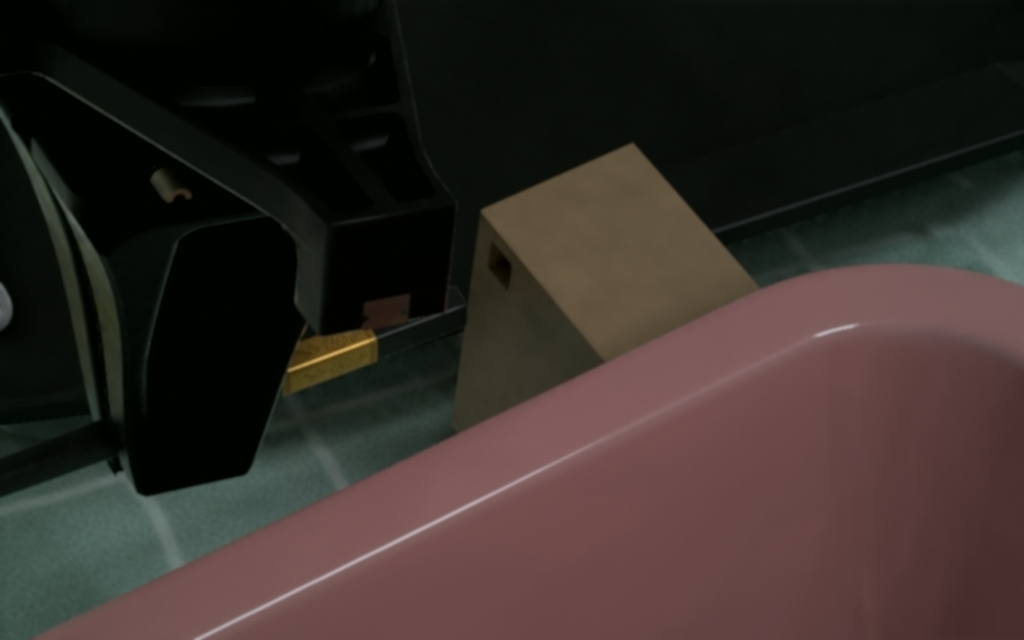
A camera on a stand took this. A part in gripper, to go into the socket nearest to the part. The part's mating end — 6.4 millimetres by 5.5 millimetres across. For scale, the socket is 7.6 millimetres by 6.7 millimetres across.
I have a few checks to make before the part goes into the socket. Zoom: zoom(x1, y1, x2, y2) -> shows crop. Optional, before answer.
zoom(340, 210, 580, 450)
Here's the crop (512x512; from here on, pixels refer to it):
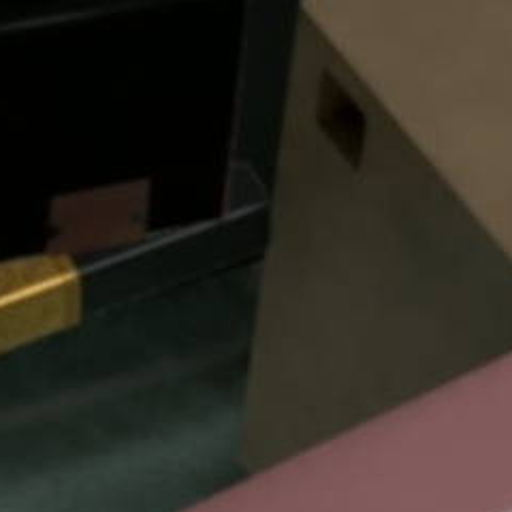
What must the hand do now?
Swing the part's back end 4 degrees toward the bottom of the picture and 6 degrees to the near side, pivoting on its leading end. Move the part 3.6 mm toward the top of the picture and 3.8 mm to the near side. Then push it straight in.
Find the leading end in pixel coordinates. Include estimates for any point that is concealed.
[261, 203]
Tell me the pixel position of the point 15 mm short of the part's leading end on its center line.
[97, 264]
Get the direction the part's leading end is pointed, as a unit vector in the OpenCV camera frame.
[0.89, -0.34, 0.31]
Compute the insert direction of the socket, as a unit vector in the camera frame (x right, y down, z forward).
[0.83, -0.38, 0.41]
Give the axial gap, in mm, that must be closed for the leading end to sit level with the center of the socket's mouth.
8.0 mm
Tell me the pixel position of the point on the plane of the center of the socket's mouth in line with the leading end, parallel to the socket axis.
[341, 166]
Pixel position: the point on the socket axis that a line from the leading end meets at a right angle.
[260, 156]
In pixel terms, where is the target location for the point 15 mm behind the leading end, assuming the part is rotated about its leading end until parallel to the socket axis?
[108, 273]
